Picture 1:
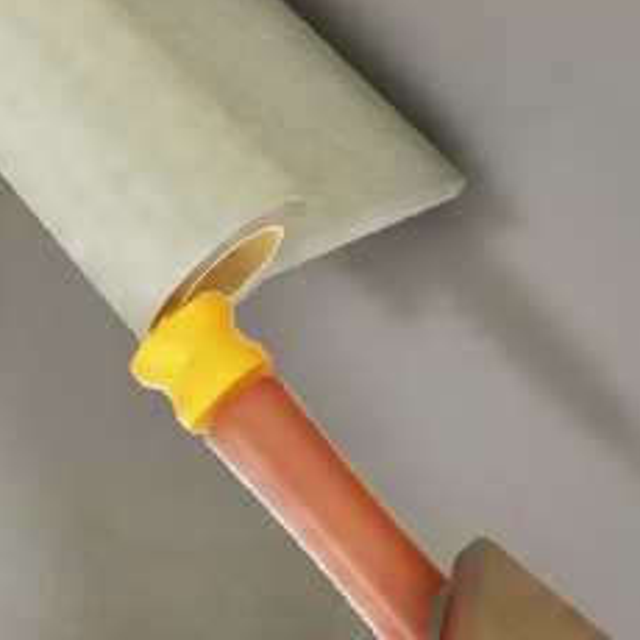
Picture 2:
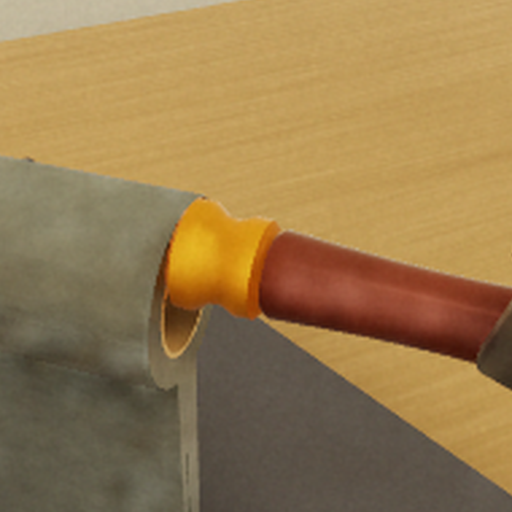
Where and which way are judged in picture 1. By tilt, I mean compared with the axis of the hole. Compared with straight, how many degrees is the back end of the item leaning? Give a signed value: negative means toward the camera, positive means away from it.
+1.6°
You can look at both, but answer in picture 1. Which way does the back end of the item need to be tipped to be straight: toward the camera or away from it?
The back end needs to be tipped toward the camera.
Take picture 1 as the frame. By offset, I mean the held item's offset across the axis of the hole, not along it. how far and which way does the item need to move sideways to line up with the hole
7.6 mm right
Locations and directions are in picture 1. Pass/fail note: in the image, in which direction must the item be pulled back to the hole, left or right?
Right
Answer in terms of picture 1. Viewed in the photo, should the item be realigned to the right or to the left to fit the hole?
Right
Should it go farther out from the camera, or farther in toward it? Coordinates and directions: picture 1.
Farther out from the camera, 5.1 mm.
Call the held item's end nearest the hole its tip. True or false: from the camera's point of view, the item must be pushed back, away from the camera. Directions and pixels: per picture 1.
True
